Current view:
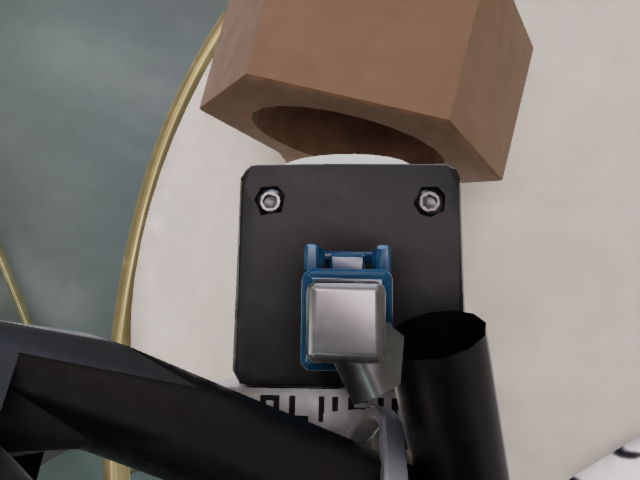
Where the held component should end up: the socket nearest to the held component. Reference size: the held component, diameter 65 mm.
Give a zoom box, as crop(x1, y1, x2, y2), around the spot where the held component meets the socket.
crop(100, 10, 470, 380)
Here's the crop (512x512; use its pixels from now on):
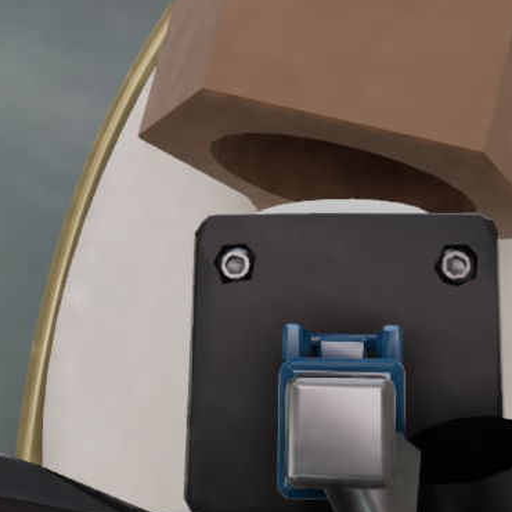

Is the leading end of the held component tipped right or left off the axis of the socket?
left

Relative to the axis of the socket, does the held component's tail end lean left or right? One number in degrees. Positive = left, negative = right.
-14

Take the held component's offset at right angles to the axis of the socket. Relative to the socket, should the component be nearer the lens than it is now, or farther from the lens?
Nearer

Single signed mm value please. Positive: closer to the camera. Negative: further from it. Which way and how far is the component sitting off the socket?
-10.5

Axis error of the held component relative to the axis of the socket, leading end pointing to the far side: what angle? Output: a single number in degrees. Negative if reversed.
1

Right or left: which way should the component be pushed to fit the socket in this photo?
It should be pushed to the left.

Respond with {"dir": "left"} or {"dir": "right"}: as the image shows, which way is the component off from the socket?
{"dir": "right"}
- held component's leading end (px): (340, 220)
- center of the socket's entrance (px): (341, 186)
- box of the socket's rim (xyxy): [209, 132, 477, 228]
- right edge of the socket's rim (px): (474, 220)
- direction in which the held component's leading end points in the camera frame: [0.00, -1.00, 0.08]
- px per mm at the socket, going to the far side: 1.0
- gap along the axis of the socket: 6.1 mm
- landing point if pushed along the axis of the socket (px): (346, 198)
